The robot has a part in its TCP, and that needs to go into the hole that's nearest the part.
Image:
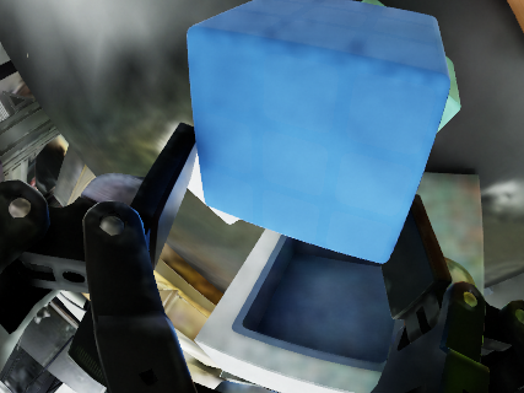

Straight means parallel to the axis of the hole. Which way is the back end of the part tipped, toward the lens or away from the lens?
Toward the lens
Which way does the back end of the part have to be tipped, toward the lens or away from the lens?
Away from the lens
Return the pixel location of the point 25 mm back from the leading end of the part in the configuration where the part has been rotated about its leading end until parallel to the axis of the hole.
[306, 118]
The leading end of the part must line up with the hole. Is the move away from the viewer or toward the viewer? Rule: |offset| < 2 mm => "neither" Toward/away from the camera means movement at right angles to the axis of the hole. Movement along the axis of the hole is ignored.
Toward
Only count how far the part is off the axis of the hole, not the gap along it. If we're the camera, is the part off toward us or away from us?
away from us
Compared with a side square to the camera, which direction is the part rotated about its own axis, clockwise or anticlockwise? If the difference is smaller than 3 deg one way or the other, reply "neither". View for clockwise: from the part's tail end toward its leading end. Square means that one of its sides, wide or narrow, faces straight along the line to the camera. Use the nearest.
Clockwise
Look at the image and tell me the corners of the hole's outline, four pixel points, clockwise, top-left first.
[289, 232], [410, 250], [384, 364], [237, 325]
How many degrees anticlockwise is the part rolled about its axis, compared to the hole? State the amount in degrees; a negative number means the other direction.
+1
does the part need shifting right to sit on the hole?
no
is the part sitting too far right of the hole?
yes
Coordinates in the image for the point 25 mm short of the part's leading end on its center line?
[322, 120]
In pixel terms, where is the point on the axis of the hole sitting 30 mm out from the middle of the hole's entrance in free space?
[322, 250]
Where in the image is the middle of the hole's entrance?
[329, 290]
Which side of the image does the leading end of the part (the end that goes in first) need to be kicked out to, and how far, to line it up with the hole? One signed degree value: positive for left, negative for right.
-12°
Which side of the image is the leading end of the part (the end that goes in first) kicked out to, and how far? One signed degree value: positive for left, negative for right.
12°
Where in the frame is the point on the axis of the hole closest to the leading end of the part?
[312, 194]
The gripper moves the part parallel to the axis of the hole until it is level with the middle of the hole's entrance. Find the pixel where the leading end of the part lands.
[331, 277]
